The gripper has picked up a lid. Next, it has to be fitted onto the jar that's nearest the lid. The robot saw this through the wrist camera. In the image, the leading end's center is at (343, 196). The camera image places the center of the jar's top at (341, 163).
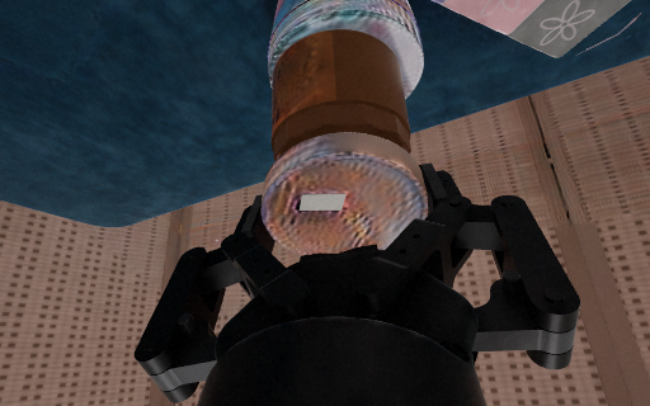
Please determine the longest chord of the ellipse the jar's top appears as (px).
137
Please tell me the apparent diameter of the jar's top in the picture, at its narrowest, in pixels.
69
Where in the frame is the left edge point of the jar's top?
(274, 168)
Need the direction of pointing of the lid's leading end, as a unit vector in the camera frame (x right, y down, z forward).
[-0.01, -0.74, 0.67]
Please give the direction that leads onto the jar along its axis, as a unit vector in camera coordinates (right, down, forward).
[-0.04, -0.91, 0.41]
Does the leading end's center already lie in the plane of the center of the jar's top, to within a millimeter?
No
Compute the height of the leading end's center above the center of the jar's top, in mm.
22.6
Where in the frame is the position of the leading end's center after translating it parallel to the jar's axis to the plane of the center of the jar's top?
(340, 159)
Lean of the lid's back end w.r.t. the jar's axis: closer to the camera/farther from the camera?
Closer
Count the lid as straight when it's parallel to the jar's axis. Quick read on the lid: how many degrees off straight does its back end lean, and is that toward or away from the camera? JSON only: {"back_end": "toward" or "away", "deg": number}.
{"back_end": "toward", "deg": 18}
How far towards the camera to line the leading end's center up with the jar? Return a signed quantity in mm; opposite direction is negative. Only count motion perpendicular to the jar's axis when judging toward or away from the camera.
-4.3
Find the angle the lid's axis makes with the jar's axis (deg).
18
